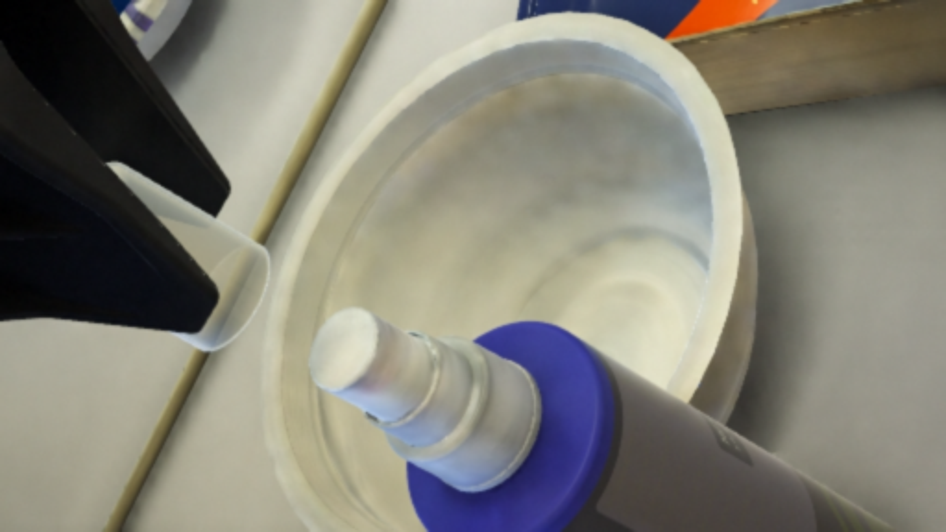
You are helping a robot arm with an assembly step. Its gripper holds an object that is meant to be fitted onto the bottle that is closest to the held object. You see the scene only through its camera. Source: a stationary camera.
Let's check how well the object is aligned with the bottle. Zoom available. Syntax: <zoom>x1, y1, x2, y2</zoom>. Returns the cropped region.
<zoom>100, 150, 440, 490</zoom>
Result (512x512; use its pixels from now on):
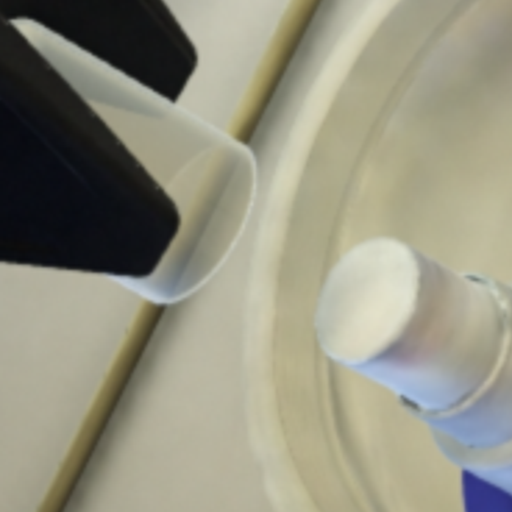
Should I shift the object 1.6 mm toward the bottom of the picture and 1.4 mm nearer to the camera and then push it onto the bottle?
Not yet. That move goes the wrong way. Swing the object's rear end 11° nearer to the camera, pivoting on its leading end. Shift the object 1.6 mm toward the top of the picture and 1.4 mm nearer to the camera. Then push it straight on.
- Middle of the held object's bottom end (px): (197, 222)
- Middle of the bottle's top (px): (363, 297)
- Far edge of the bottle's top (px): (323, 276)
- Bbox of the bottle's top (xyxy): [312, 233, 416, 362]
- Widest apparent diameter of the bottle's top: 137 px
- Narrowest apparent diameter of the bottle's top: 92 px
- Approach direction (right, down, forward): [0.61, 0.37, 0.70]
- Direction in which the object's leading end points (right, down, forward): [0.71, 0.45, 0.55]
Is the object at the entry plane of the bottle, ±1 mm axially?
No
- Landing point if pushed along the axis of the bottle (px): (351, 305)
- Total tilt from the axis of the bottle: 11°
